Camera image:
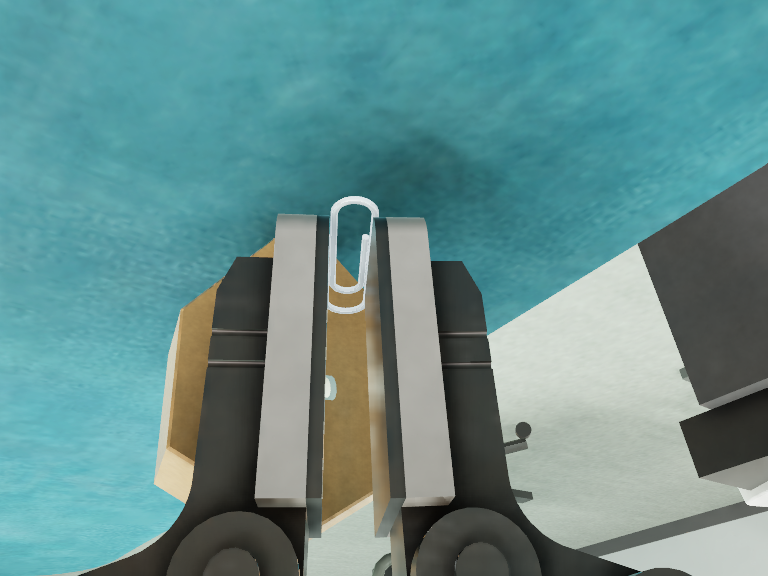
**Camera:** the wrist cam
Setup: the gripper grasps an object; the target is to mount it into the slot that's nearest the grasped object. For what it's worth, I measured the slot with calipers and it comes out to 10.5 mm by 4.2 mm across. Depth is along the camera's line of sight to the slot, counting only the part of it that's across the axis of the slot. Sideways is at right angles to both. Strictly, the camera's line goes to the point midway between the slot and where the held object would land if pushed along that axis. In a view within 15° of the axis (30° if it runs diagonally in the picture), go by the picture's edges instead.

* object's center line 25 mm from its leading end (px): (351,212)
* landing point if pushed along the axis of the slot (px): (304,375)
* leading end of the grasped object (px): (344,312)

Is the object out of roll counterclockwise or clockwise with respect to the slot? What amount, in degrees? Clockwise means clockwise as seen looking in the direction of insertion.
clockwise, 3.7°
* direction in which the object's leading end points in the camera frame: [-0.08, 0.56, 0.83]

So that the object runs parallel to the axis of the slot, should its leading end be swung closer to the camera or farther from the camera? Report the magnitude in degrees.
closer, 9.3°

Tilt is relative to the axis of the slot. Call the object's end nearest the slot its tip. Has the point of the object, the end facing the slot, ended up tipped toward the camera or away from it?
Away from it
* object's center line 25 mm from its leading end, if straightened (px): (406,217)

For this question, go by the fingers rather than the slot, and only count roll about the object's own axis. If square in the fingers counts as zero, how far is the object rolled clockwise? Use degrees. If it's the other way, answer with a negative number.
1.2
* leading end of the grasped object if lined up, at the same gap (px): (345,322)
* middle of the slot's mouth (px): (303,385)
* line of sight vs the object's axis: 31.7°

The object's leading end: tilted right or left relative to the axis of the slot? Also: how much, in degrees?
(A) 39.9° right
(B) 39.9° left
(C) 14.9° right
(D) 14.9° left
C

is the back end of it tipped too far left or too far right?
left

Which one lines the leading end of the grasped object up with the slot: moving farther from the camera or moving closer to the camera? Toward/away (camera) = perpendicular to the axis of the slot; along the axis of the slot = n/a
closer

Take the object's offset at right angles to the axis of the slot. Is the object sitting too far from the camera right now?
Yes
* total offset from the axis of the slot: 2 mm
